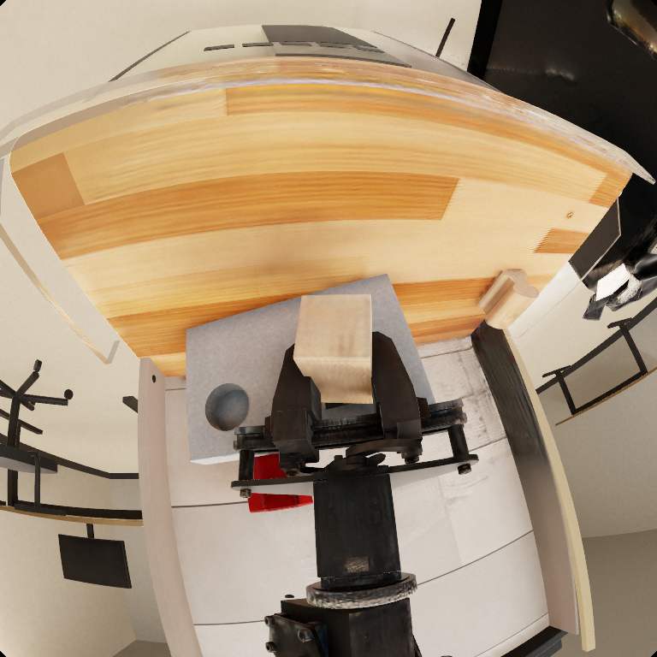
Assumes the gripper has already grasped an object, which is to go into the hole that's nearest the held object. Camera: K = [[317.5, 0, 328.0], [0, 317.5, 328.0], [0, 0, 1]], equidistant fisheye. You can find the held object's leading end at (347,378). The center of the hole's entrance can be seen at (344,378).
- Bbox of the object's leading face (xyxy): [319, 354, 373, 404]
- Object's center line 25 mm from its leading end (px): (342,360)
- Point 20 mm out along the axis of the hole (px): (339,365)
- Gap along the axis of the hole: 3 mm
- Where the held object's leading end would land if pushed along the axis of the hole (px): (348,380)

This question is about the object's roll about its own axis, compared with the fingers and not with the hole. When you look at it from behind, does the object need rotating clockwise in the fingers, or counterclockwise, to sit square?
counterclockwise

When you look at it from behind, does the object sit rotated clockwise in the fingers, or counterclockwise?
clockwise

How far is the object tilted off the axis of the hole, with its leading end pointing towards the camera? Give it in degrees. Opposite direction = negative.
0.4

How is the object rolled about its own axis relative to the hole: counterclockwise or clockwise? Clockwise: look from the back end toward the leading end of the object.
Clockwise

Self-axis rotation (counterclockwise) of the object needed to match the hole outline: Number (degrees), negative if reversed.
16.3

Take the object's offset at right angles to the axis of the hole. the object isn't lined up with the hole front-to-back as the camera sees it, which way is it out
forward, toward the camera

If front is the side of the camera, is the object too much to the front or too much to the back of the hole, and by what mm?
Too much to the front, 2 mm.
